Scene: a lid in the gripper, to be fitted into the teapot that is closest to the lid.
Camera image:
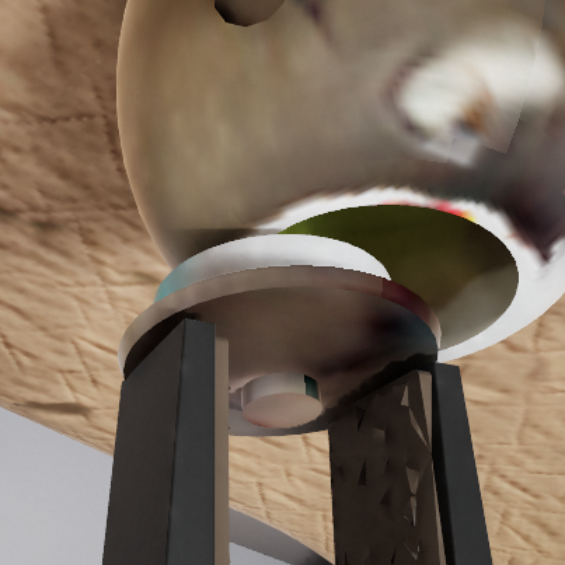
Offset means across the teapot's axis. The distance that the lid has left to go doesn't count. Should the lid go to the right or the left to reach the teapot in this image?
The right

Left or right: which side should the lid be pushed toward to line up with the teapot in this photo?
right

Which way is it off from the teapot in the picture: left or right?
Left

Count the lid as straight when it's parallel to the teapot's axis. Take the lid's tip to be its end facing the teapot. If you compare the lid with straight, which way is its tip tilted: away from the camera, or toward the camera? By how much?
Toward the camera, 3 degrees

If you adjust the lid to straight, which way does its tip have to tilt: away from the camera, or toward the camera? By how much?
Away from the camera, 3 degrees

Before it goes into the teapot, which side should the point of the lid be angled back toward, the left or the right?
It should be angled back toward the right.

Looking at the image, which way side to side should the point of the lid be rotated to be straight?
Right
